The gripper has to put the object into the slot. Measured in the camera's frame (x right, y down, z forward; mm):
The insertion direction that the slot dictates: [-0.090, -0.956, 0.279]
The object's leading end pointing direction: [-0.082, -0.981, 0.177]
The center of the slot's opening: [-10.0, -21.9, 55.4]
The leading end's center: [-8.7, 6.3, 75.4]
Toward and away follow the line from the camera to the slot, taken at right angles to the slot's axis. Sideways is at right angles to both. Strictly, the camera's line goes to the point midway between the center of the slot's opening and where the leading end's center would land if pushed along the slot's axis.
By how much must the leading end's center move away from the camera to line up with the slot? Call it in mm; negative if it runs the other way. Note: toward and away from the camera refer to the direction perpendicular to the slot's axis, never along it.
-27.0

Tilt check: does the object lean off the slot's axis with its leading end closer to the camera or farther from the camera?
closer

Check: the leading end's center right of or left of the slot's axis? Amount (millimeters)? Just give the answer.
right, 2.5 mm
